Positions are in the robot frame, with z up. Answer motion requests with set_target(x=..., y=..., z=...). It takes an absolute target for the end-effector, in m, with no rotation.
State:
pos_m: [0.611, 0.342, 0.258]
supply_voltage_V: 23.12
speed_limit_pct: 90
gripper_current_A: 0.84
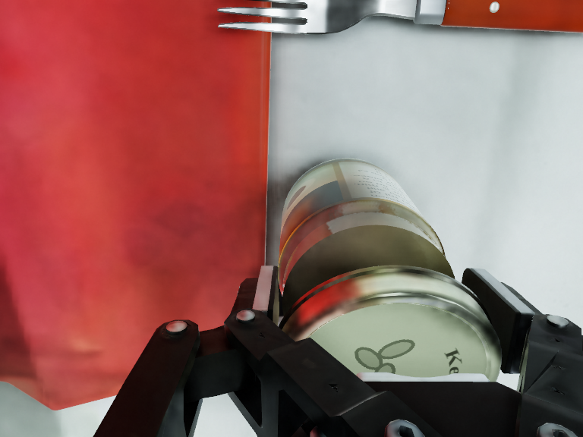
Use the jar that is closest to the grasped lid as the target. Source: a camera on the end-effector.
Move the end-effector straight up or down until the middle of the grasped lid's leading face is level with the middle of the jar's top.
set_target(x=0.611, y=0.342, z=0.239)
